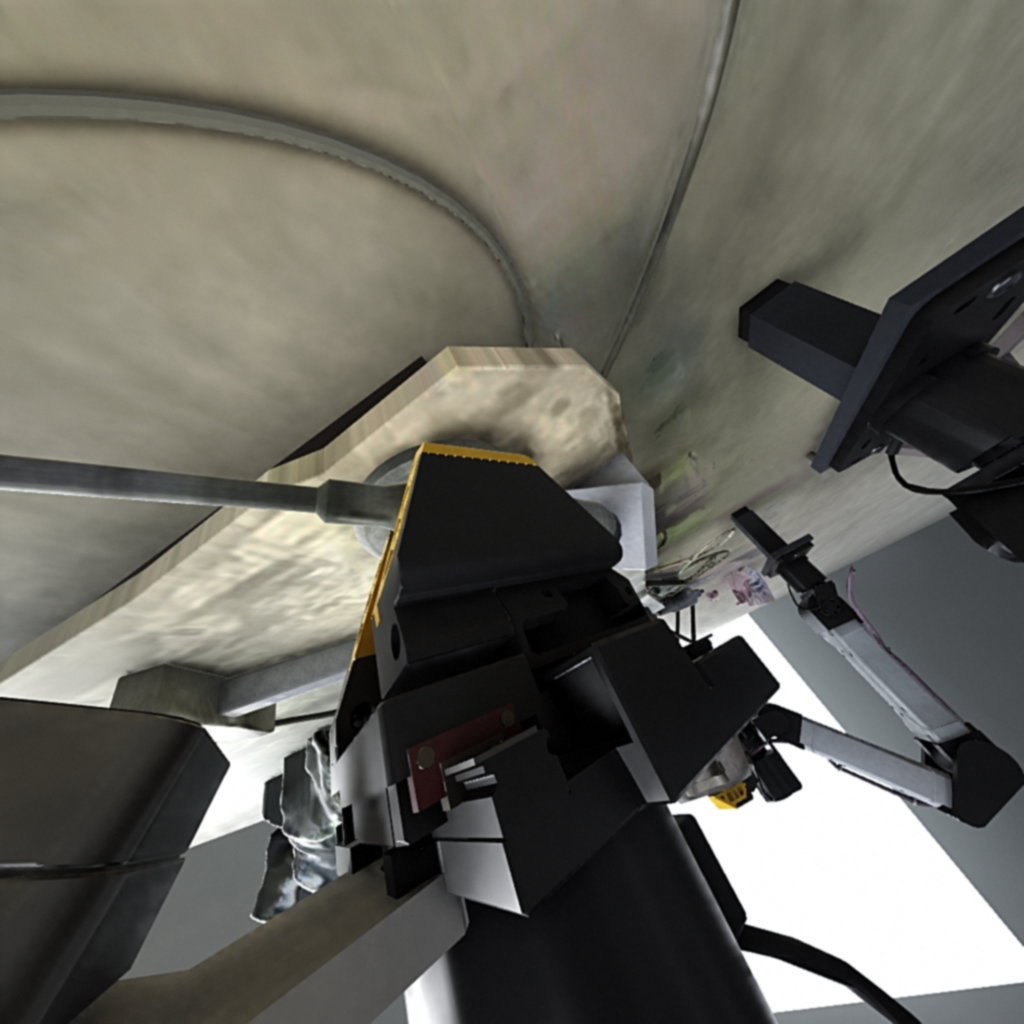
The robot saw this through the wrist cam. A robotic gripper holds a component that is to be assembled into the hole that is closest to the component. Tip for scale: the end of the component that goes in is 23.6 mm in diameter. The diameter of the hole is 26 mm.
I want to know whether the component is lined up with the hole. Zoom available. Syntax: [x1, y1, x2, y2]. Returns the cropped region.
[550, 470, 660, 580]
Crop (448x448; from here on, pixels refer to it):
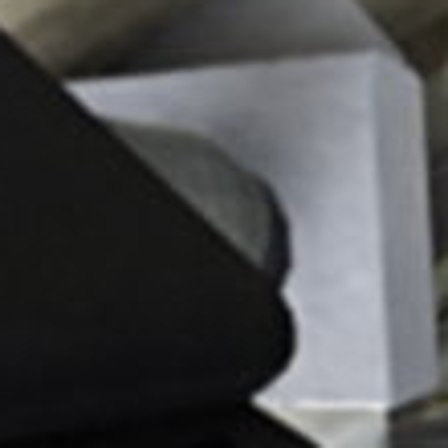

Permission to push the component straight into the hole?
No. Swing the component's back end 24° towards the camera, pivoting on its leading end. Move the component 3.0 mm down in the image and 4.9 mm away from the camera. Then slide it straight in.
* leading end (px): (213, 226)
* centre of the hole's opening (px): (192, 248)
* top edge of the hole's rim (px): (195, 149)
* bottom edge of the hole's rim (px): (188, 346)
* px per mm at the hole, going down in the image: 7.4
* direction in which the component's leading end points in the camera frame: [0.84, 0.08, 0.53]
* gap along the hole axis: 6.9 mm
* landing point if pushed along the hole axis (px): (229, 227)
